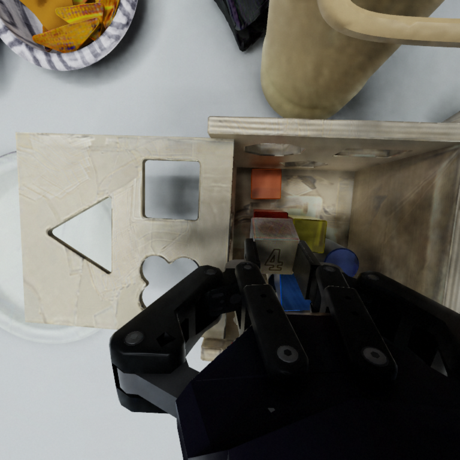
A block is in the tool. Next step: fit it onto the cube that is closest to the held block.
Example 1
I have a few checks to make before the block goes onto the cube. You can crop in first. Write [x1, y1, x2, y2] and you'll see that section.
[220, 190, 320, 290]
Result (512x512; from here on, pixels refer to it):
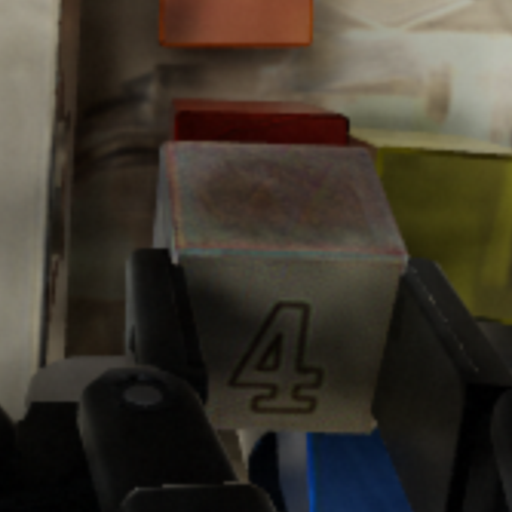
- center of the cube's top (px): (258, 198)
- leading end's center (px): (253, 228)
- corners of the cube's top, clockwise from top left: (174, 109), (351, 114), (342, 287), (168, 281)
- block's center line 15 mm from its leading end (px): (267, 289)
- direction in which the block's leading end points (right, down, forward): [0.01, -0.54, 0.84]
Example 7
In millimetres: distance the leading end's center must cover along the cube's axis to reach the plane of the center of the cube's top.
Hard to tell when looking along the axis: roughly 19 to 42 mm. A look from the side would help.
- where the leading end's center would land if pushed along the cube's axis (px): (241, 206)
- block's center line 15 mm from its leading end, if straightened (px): (262, 243)
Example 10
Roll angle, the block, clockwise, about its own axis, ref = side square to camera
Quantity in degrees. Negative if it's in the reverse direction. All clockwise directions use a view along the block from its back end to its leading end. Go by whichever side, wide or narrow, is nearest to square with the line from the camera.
16
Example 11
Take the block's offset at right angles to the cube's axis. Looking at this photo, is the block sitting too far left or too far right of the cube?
It's sitting too far left.
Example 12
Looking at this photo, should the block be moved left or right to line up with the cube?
It should be moved right.
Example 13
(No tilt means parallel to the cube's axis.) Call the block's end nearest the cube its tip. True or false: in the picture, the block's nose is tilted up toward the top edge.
True
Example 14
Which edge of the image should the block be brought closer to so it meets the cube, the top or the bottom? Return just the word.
top
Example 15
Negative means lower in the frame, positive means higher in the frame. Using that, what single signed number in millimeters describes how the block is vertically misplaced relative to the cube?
-1.3 mm
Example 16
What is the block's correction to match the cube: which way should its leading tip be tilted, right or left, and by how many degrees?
Right, 3 degrees
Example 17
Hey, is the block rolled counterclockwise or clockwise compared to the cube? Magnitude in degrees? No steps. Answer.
1° clockwise
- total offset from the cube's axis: 3.1 mm
